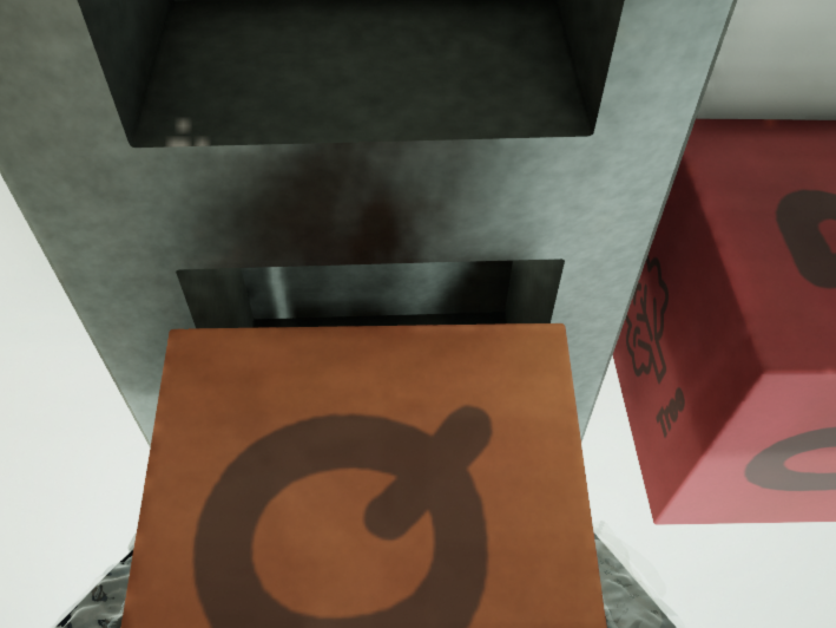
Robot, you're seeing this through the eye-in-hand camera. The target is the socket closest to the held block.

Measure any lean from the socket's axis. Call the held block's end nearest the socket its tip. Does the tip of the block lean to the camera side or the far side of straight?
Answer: It leans to the camera side, by 7°.
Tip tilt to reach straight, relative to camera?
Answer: 7° away from the camera.
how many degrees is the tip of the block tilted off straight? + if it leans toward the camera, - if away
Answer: +7°
